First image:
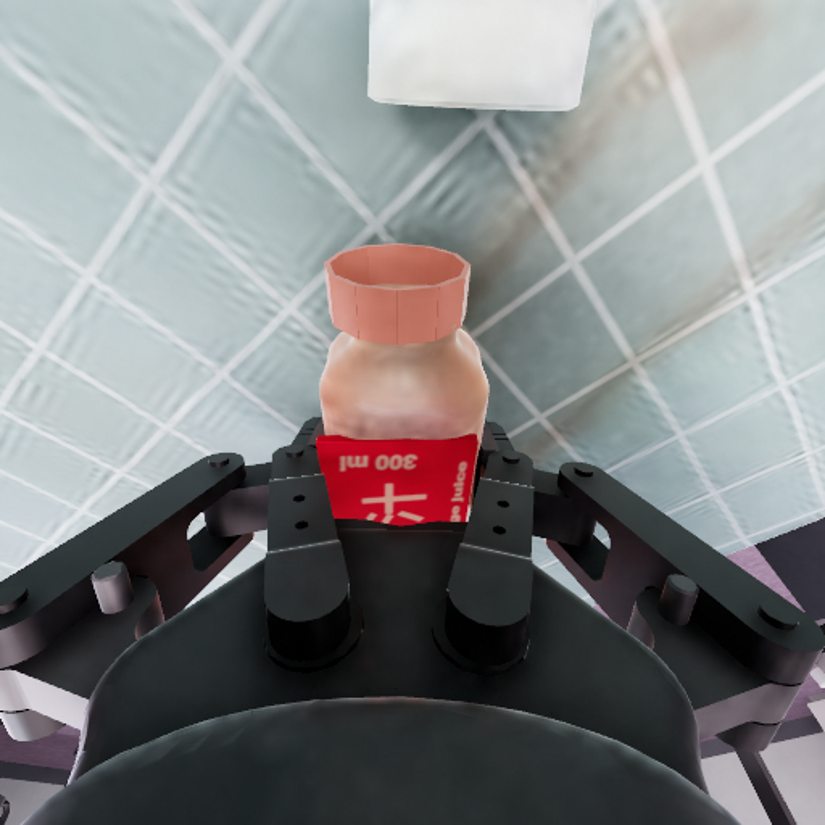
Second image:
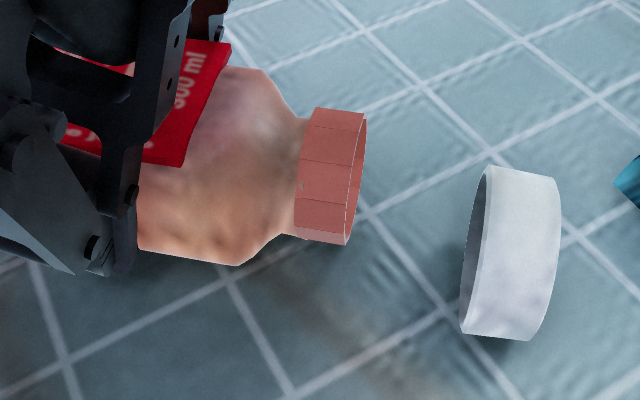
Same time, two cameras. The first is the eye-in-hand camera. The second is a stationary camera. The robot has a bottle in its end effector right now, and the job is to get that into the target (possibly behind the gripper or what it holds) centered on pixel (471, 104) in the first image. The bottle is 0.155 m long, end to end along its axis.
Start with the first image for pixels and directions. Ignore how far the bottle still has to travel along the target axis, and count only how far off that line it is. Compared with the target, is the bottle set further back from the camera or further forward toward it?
Further forward
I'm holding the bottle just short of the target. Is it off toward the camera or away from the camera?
It's off toward the camera.
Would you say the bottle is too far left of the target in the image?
Yes
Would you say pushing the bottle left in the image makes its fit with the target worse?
Yes
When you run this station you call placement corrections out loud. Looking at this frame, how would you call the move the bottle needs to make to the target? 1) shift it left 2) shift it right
2
